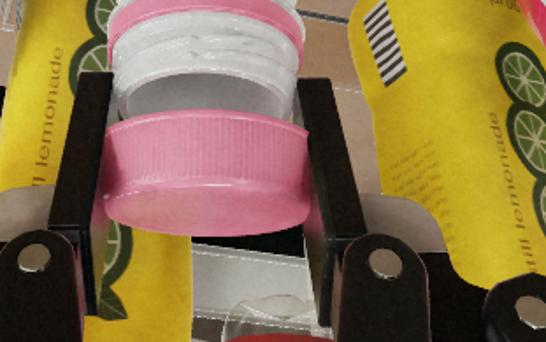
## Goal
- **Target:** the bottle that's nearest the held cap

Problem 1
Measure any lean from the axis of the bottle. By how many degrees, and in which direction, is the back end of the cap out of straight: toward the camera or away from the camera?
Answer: 6°, away from the camera

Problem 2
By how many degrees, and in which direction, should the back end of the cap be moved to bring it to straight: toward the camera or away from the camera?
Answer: 6°, toward the camera

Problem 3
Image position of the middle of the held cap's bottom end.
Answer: (206, 146)

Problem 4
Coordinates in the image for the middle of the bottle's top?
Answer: (204, 111)

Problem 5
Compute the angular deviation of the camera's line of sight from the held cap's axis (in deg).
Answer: 73°

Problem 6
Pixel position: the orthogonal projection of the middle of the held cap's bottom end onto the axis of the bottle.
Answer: (203, 146)

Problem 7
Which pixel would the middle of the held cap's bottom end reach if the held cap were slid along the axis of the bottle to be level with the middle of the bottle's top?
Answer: (206, 111)

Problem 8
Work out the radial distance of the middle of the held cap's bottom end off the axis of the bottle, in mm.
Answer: 0.4 mm
